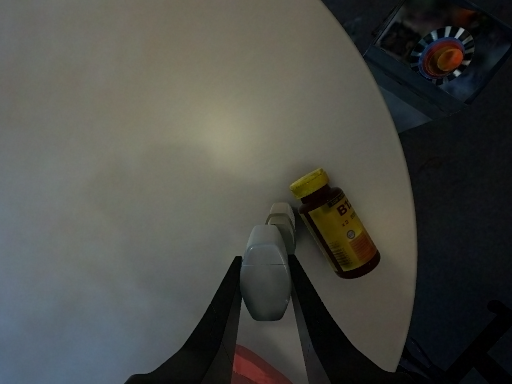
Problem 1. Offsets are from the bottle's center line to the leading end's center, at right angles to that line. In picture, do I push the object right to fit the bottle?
Yes
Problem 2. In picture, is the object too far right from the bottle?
No
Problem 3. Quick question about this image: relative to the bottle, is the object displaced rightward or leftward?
It's displaced leftward.
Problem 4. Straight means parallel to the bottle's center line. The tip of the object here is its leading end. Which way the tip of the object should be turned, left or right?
It should be turned to the right.
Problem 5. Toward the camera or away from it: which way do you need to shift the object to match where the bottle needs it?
Toward
